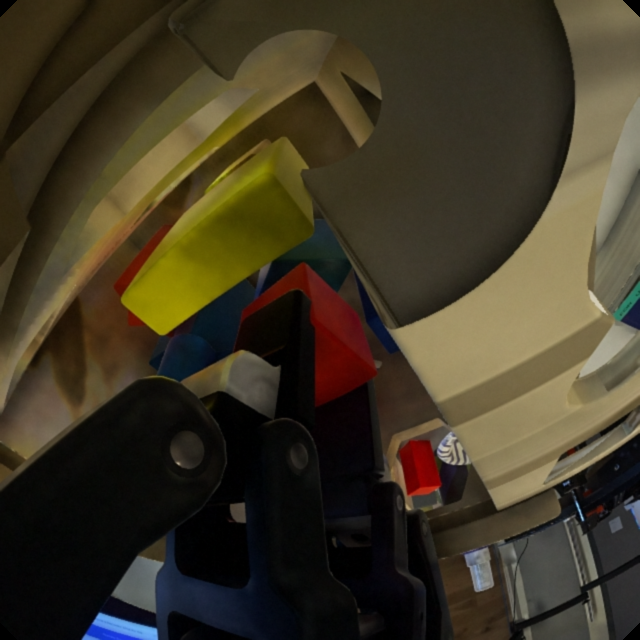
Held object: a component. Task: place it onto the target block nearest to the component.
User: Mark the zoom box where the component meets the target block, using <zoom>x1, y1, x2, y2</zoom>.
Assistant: <zoom>220, 200, 400, 380</zoom>
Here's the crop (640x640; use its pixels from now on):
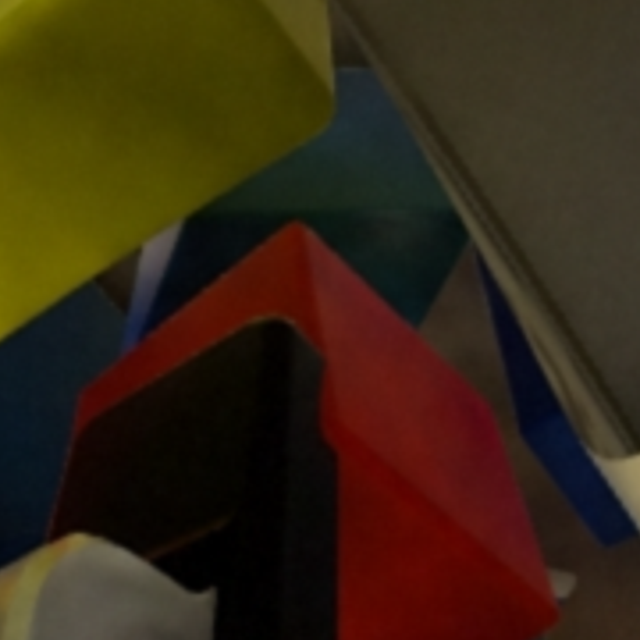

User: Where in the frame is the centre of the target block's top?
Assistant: (284, 324)

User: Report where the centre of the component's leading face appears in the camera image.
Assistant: (284, 397)

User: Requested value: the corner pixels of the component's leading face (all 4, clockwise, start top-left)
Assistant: (73, 392), (297, 212), (494, 402), (274, 541)

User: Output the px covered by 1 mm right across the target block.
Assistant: 9.2

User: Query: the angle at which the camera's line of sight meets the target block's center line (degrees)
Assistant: 35.5

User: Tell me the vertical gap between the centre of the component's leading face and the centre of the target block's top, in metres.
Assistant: 0.013

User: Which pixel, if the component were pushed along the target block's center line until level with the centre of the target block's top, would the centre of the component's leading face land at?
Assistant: (284, 321)
